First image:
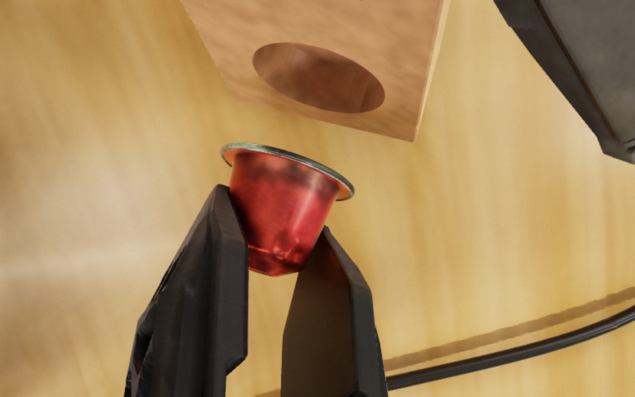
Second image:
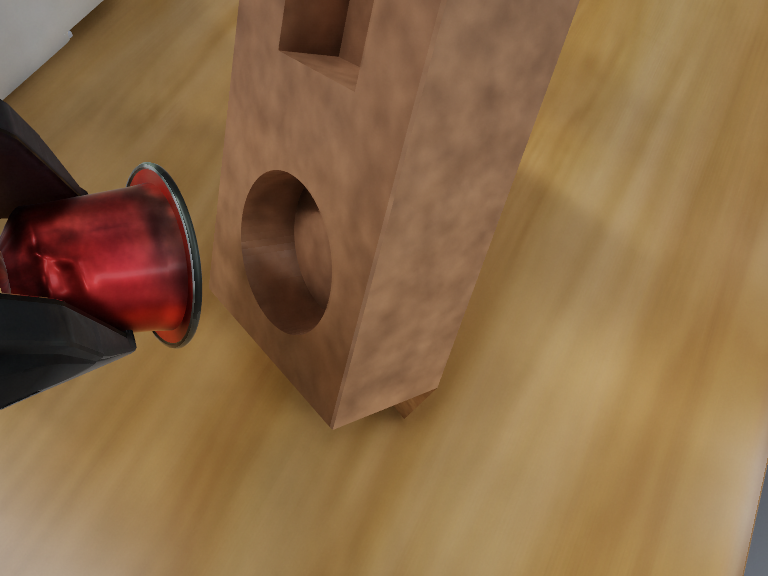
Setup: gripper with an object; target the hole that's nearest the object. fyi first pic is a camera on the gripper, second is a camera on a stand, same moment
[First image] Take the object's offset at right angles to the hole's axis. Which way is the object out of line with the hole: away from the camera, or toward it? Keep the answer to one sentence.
It is out of line toward the camera.
